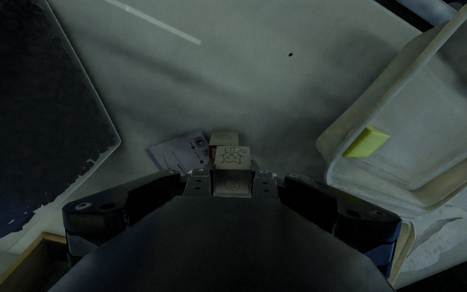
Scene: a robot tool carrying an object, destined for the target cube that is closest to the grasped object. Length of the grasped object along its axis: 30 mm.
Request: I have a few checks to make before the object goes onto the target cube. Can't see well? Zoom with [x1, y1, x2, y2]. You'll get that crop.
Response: [180, 110, 280, 210]
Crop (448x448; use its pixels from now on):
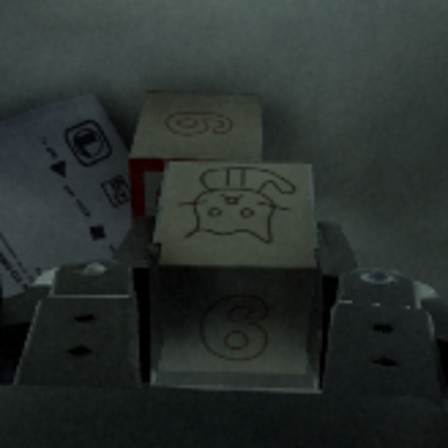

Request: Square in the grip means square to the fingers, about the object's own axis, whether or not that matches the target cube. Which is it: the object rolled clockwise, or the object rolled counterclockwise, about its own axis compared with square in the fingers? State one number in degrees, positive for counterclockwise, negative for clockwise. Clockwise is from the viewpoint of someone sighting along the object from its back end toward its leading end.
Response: 1

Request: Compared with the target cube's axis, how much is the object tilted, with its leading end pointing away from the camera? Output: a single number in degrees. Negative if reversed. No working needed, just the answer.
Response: -5

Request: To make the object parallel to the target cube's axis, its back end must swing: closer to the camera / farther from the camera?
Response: Closer

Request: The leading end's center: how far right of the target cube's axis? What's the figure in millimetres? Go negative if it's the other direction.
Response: 9.5

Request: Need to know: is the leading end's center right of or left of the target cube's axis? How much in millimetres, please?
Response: 9.5 mm right

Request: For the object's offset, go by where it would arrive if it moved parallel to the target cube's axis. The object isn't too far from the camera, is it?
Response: No, it isn't.

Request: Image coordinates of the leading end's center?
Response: (237, 215)

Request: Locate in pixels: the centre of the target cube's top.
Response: (194, 215)

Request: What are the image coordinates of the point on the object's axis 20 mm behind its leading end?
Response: (235, 284)

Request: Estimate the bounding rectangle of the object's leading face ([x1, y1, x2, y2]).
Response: [164, 159, 312, 266]

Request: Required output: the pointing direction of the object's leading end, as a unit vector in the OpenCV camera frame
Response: [0.02, -0.61, 0.79]

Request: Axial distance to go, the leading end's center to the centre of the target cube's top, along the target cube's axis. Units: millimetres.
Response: 8.9 mm

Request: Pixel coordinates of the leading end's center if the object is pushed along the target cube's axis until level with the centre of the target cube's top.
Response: (239, 191)

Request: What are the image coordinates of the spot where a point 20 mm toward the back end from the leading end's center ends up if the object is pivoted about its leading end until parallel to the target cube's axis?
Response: (235, 277)
